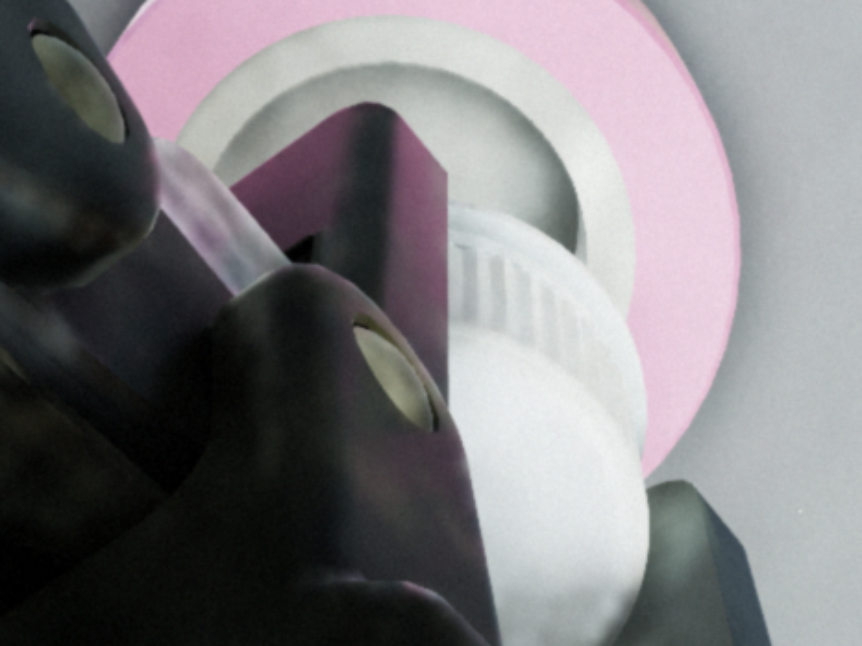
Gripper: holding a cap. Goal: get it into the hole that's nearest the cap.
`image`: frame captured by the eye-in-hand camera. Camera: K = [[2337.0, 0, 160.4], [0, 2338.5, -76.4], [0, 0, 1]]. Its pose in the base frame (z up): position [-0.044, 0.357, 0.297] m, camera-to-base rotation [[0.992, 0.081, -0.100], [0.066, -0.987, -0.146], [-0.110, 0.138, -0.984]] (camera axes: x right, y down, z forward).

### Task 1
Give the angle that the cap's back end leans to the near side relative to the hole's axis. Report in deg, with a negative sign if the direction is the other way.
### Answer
-7
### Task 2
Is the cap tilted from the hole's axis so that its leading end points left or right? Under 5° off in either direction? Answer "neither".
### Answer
neither
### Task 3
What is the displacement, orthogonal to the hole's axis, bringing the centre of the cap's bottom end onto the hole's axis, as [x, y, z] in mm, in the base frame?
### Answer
[-2.2, 0.0, 0.0]
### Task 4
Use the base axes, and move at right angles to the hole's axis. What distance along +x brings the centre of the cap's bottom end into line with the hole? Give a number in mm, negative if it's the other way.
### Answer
-2.2
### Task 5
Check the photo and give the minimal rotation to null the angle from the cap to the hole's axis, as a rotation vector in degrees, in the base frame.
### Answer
[-7, 0, 0]
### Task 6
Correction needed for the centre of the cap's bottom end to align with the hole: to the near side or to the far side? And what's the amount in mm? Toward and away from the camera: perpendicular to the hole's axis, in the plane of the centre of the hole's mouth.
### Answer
Near side, 0.1 mm
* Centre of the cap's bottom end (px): (417,402)
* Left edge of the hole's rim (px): (195,245)
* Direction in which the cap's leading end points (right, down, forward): [0.11, -0.26, 0.96]
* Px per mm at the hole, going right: 13.4
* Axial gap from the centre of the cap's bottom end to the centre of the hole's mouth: 32.4 mm
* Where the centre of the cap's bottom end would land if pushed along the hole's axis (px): (418,256)
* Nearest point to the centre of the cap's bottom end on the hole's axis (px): (382,398)
